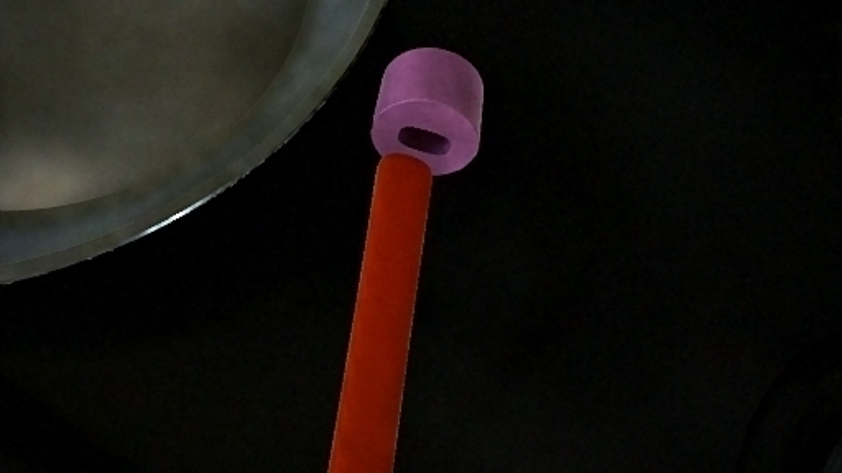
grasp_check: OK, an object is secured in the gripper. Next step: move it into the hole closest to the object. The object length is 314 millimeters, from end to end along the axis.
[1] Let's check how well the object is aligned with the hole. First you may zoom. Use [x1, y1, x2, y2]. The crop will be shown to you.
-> [260, 20, 530, 290]
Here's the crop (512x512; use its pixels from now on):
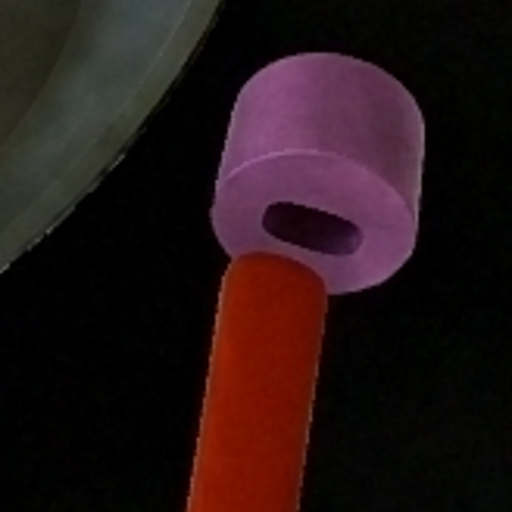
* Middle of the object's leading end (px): (279, 262)
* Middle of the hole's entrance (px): (312, 229)
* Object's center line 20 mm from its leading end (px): (263, 367)
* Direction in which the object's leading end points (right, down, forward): [0.10, -0.85, 0.52]
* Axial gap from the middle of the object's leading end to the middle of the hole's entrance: 14 mm
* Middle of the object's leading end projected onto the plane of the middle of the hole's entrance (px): (290, 197)

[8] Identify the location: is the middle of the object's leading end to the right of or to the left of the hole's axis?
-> Left

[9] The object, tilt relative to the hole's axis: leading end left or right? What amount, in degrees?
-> 1.0 degrees left

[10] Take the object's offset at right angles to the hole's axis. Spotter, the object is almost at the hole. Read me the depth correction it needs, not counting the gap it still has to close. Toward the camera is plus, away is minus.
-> -7 mm

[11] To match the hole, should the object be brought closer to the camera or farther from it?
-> Farther
